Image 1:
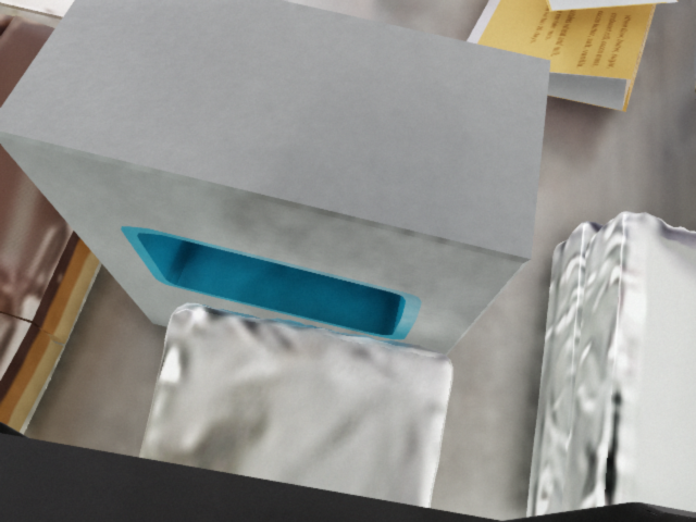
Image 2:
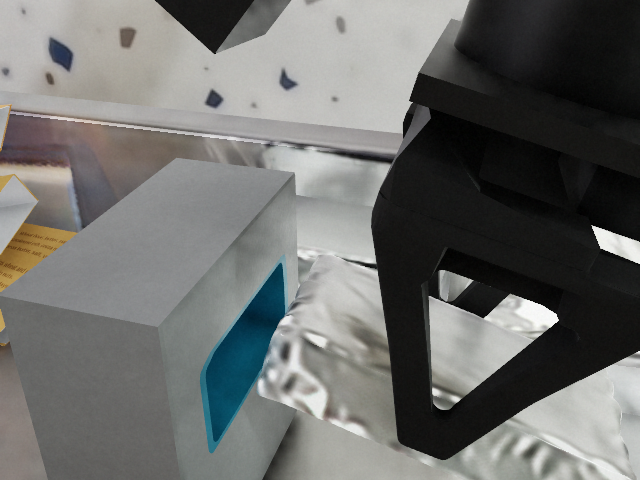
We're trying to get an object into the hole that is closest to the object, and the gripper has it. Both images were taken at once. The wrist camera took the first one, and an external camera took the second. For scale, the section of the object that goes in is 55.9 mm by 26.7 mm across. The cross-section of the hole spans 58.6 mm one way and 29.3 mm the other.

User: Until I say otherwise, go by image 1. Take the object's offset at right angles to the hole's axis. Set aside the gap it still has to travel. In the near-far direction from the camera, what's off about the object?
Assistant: It's too near the camera.

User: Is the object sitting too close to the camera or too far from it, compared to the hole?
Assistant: Too close

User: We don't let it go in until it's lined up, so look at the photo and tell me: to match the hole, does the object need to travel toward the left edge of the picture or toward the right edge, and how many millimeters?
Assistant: Toward the left edge, 11.3 mm

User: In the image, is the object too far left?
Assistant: No

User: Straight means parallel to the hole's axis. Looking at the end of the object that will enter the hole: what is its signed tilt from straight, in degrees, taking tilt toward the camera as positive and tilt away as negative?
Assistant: 18°

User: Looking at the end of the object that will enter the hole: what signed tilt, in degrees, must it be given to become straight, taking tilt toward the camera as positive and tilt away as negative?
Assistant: -18°

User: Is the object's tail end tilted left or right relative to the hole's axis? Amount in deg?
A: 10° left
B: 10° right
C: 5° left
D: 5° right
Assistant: D

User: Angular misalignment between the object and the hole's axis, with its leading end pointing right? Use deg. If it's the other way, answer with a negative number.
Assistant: -5

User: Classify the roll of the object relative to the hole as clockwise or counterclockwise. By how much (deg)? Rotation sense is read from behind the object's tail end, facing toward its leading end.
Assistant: Clockwise, 8°
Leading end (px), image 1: (317, 324)
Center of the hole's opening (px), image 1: (274, 289)
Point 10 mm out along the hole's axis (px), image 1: (260, 330)
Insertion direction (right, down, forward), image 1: [0.23, -0.87, 0.43]
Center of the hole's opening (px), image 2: (251, 345)
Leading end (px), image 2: (286, 313)
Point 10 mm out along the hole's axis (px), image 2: (281, 351)
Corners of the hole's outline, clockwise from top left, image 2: (282, 257), (285, 329), (213, 447), (204, 365)
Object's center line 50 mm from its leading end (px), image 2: (434, 376)
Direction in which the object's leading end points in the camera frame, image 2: [-0.92, -0.39, 0.07]
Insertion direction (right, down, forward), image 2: [-0.95, -0.14, 0.27]
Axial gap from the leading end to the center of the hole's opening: 7.3 mm
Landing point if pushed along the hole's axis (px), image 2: (265, 309)
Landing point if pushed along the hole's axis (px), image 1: (326, 293)
